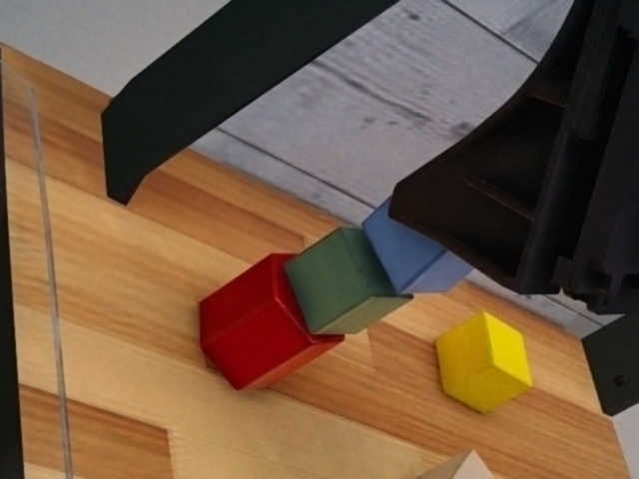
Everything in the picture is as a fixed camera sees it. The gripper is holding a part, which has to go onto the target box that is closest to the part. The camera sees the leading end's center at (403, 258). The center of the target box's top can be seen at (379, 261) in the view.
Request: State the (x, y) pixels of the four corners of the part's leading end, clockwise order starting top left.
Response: (358, 223), (410, 224), (447, 293), (396, 295)
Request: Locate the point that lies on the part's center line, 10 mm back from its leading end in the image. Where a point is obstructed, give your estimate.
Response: (421, 242)
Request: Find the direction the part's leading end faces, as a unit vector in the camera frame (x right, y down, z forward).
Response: [-0.60, 0.58, 0.55]
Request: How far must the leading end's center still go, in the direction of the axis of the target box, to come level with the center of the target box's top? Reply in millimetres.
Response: 7 mm
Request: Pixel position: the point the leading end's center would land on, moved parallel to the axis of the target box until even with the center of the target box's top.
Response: (388, 268)
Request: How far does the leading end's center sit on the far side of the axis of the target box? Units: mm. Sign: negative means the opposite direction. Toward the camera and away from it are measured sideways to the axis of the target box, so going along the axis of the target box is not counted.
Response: 3
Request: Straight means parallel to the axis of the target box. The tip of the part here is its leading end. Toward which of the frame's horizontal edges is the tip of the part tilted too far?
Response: Toward the bottom edge
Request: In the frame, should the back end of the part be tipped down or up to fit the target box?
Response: down
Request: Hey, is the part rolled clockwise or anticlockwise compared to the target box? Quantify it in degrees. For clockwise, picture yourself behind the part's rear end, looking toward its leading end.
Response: 2 deg clockwise
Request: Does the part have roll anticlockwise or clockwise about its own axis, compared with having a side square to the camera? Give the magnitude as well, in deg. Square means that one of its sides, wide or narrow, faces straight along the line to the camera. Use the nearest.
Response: 25 deg clockwise
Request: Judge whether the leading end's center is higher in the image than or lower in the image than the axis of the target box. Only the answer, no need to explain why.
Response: Lower
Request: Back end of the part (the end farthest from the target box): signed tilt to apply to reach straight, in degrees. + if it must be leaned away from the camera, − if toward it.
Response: 4°
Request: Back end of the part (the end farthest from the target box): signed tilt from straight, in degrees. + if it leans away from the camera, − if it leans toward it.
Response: -4°
